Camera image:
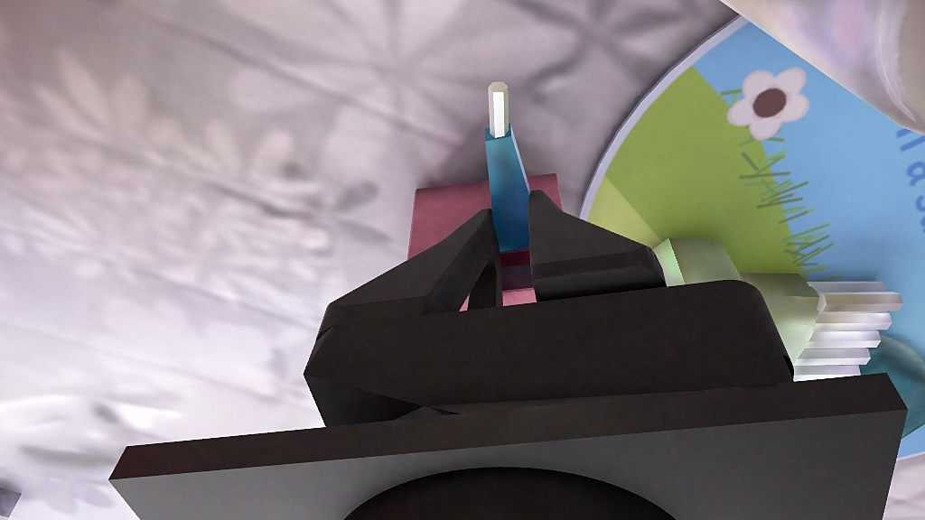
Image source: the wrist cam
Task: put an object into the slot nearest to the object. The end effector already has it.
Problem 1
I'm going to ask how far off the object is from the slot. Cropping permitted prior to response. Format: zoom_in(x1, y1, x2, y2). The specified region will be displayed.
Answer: zoom_in(390, 100, 630, 340)
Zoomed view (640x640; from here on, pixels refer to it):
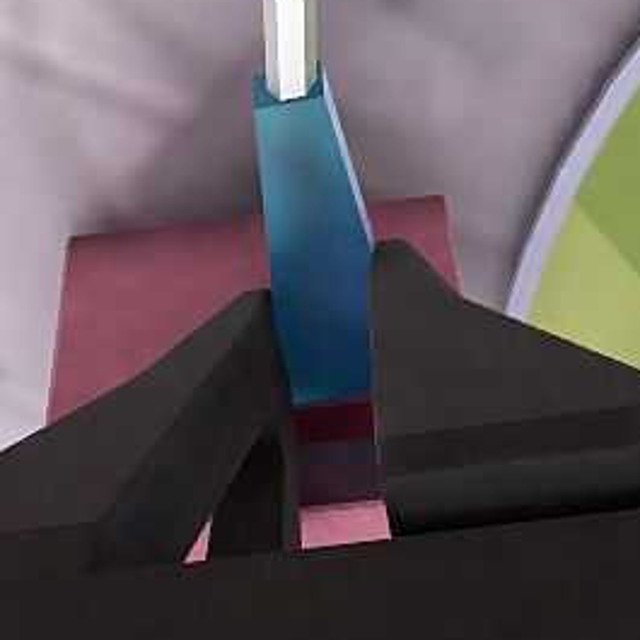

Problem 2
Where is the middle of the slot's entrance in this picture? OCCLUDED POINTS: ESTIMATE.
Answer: [353, 421]

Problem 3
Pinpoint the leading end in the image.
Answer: [345, 381]

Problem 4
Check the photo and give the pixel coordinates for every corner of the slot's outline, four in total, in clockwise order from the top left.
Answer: [283, 410], [420, 396], [425, 432], [284, 446]

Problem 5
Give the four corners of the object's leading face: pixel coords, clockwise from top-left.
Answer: [281, 371], [408, 356], [411, 391], [282, 406]

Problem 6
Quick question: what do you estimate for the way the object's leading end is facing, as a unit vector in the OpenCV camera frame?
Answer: [0.18, 0.65, 0.74]

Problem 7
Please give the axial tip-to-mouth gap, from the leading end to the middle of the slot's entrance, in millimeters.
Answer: 2 mm

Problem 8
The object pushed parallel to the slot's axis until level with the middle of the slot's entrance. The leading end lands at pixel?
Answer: [347, 398]

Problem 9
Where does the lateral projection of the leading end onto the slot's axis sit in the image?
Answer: [351, 403]

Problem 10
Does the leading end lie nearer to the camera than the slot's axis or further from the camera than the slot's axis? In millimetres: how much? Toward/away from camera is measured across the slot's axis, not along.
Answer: further, 4 mm

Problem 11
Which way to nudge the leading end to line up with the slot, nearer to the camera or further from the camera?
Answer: nearer

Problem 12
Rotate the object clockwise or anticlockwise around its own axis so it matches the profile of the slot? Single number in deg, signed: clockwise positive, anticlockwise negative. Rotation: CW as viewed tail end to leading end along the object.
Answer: -1

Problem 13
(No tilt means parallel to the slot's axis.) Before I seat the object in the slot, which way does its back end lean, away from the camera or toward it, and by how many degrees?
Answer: Toward the camera, by 9 degrees.

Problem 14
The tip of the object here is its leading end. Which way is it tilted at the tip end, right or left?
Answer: right

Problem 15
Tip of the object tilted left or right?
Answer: Right

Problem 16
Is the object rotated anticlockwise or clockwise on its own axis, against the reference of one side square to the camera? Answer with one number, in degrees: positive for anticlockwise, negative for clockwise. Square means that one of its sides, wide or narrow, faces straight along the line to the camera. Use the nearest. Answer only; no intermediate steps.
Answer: -5
